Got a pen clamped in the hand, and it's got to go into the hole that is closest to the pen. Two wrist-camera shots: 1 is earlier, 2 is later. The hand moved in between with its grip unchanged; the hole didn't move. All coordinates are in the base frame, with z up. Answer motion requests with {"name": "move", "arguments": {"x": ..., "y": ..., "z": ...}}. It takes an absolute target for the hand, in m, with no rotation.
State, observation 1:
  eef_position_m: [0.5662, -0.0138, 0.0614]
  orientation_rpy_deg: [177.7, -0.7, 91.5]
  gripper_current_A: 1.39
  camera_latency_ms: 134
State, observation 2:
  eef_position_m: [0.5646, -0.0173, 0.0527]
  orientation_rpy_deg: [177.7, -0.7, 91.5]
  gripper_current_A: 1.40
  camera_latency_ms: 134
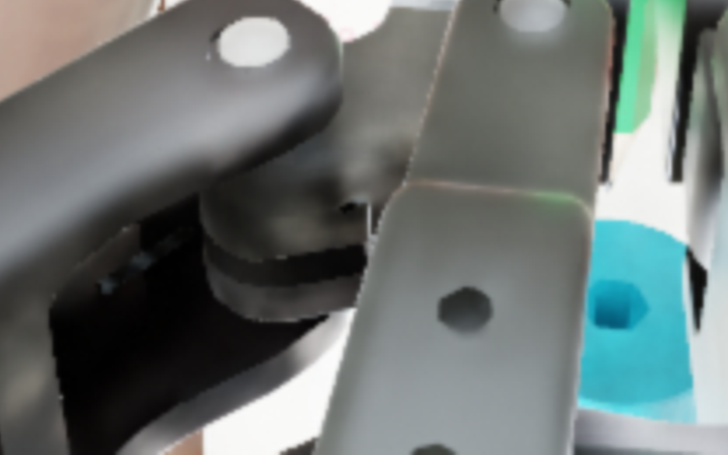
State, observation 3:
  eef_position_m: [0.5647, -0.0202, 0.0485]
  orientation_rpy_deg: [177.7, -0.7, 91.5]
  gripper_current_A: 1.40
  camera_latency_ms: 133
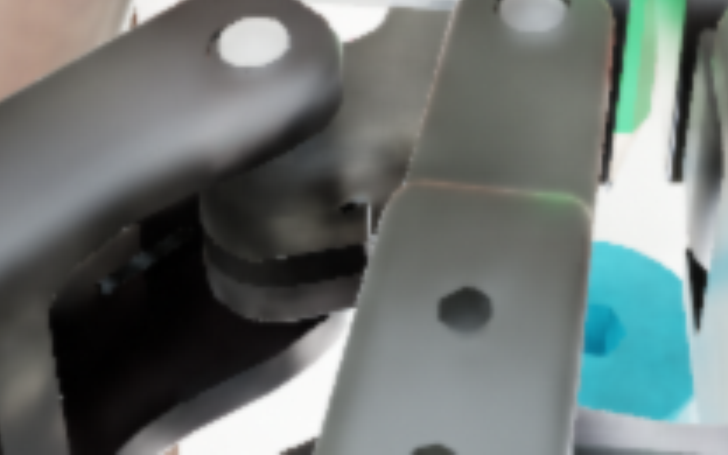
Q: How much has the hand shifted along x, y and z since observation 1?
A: [-0.0015, -0.0064, -0.0129]

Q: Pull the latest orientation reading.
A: [177.7, -0.7, 91.5]

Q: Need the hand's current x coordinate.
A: 0.5647
